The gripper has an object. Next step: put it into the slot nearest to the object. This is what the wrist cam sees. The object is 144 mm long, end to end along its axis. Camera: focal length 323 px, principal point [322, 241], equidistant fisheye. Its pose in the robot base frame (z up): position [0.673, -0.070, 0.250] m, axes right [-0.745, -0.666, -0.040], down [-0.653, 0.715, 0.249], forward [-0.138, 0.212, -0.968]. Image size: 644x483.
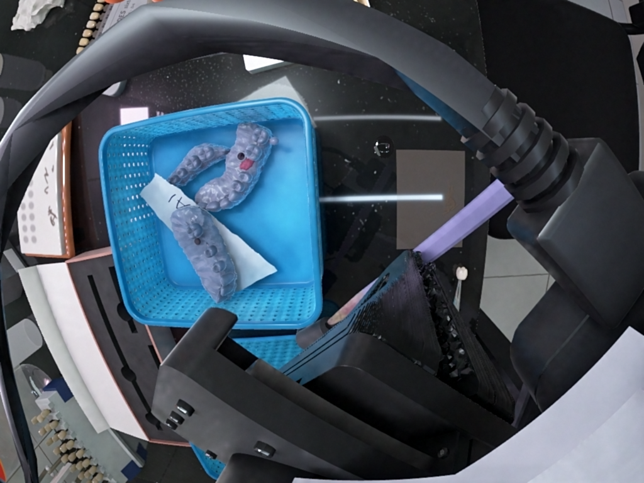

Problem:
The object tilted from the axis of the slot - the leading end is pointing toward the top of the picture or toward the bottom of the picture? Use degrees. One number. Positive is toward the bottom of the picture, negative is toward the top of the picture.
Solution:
3

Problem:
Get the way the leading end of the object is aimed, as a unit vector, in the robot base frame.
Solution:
[-0.11, 0.81, -0.57]

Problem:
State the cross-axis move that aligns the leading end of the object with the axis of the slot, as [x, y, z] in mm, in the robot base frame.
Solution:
[-1.5, 0.9, 1.5]

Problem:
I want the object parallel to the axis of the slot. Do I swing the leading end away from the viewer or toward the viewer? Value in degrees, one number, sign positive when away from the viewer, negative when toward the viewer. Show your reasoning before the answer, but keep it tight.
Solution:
Leading end at [329, 323]
50 mm back along its center line: [373, 292]
If it were straight, that would be at [383, 293]
The difference has a component of 7.6 px toward the viewer
At about 1.24 px/mm, that's 7.6 / 1.24 = 6.1 mm
Its rear end leans asin(6.1 / 50) = 7° that way, so its leading end points away from the viewer
Answer: -7

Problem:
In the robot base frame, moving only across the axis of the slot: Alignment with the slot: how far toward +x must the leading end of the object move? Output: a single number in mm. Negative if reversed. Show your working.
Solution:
Move toward the bottom of the picture ≈ 2.2 mm, along [-0.87, 0.25, 0.42]
Move away from the viewer ≈ -0.8 mm, along [-0.49, -0.44, -0.75]
x: 2.2 × -0.87 + -0.8 × -0.49 = -1.5 mm
Answer: -1.5

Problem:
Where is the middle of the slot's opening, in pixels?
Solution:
[329, 327]

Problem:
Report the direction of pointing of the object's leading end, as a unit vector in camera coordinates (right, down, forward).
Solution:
[-0.44, 0.51, 0.74]

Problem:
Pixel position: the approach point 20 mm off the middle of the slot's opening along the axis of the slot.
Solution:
[349, 317]

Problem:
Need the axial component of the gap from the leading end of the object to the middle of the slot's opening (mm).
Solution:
0.5 mm

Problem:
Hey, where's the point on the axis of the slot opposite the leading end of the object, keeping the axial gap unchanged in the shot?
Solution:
[329, 327]

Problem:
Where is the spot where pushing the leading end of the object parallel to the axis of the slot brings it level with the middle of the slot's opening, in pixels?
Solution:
[328, 323]
